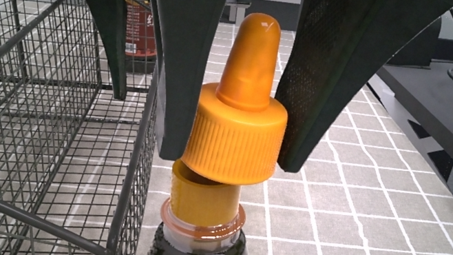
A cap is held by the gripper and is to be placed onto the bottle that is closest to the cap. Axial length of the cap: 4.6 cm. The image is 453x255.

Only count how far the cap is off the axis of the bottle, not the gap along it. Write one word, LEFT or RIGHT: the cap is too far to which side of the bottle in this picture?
RIGHT
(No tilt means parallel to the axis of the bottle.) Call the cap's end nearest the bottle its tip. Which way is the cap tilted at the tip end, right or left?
Left
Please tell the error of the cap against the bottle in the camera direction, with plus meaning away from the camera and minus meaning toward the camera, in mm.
-13 mm
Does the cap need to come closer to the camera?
No.
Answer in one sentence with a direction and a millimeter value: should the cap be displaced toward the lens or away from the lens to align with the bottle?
It should be displaced 13 mm away from the lens.
